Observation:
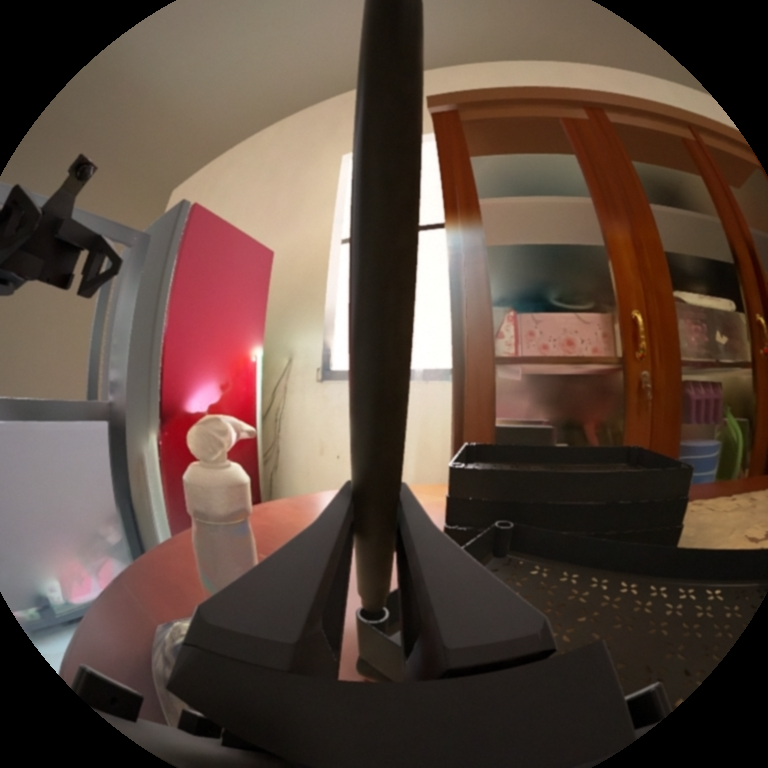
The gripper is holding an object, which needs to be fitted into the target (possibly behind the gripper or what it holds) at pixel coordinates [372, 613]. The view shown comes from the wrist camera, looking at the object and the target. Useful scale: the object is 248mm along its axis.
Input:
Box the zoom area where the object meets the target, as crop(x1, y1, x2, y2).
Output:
crop(340, 530, 450, 640)
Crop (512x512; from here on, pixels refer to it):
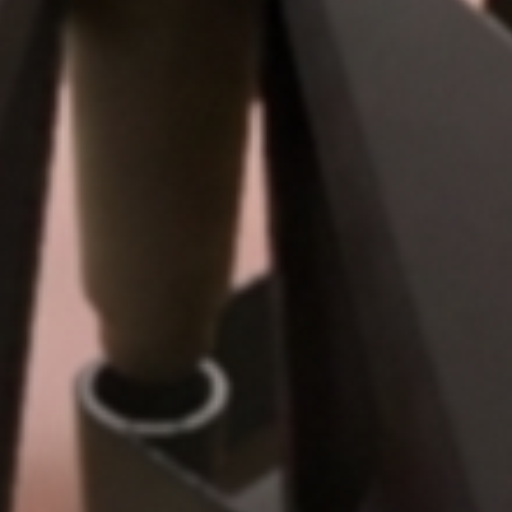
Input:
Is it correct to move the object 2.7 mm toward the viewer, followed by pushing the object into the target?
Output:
Not yet. Tilt the object's top 26.1 degrees away from the viewer, pivoting on its bottom. Then make that move, and slide it straight in.
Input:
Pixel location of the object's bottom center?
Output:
(155, 336)
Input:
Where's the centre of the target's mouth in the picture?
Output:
(152, 387)
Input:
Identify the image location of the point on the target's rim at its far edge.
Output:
(153, 352)
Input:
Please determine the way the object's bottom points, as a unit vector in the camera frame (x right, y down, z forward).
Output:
[-0.03, 0.91, 0.40]
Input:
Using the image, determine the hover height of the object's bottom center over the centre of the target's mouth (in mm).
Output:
6.3
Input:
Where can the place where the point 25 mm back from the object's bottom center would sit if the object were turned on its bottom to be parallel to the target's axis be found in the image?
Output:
(160, 171)
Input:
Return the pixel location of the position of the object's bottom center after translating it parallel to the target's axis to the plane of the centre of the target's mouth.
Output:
(154, 373)
